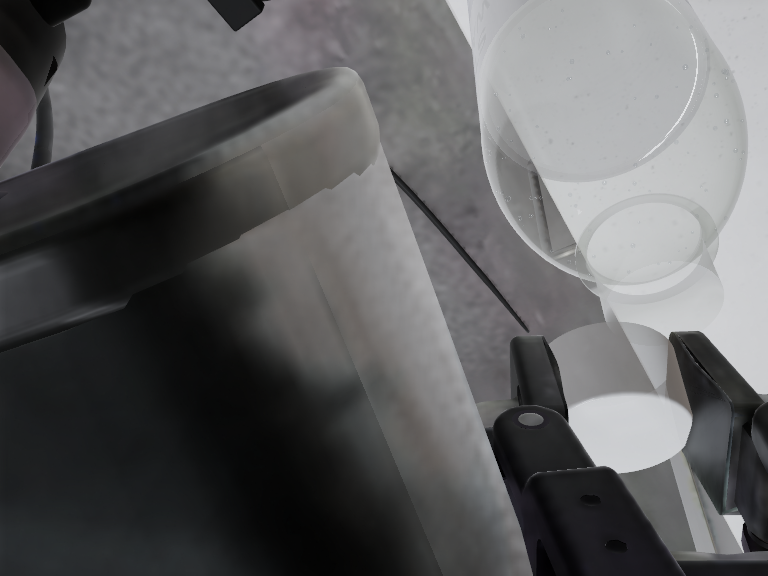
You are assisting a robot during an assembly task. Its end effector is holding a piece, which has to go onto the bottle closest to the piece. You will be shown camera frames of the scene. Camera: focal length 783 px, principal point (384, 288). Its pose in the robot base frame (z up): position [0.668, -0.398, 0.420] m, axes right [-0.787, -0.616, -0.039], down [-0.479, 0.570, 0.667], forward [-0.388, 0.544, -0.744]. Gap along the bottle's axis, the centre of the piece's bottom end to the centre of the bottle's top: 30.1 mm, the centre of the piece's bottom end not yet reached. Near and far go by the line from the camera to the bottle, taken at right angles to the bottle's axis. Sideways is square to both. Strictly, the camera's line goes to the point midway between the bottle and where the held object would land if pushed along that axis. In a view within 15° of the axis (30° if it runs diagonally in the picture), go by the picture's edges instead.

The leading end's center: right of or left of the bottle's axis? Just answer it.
Left
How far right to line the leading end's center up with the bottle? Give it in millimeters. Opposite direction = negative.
15.4
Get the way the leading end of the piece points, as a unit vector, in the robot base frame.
[0.05, -0.06, -1.00]
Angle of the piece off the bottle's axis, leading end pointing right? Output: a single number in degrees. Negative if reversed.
2
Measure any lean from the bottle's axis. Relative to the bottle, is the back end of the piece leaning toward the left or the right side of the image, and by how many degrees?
Toward the left side, 2 degrees
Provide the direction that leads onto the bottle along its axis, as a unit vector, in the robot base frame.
[0.00, 0.00, -1.00]
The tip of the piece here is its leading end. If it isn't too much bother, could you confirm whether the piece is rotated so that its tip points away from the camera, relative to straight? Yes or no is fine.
No
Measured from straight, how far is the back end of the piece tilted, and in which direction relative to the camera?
4°, away from the camera
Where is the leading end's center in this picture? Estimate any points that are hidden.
(604, 366)
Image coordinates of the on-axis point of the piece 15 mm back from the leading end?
(615, 425)
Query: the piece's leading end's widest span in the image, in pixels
142 px
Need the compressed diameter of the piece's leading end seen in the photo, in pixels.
83 px
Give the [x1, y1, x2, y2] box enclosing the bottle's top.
[575, 198, 719, 305]
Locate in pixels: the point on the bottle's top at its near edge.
(633, 201)
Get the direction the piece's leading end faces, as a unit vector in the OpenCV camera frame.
[0.03, -0.72, 0.69]
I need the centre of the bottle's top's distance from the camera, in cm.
19.6 cm
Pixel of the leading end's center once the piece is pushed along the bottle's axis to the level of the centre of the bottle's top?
(583, 275)
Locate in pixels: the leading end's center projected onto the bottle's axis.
(677, 346)
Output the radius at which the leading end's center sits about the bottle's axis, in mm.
15.4 mm
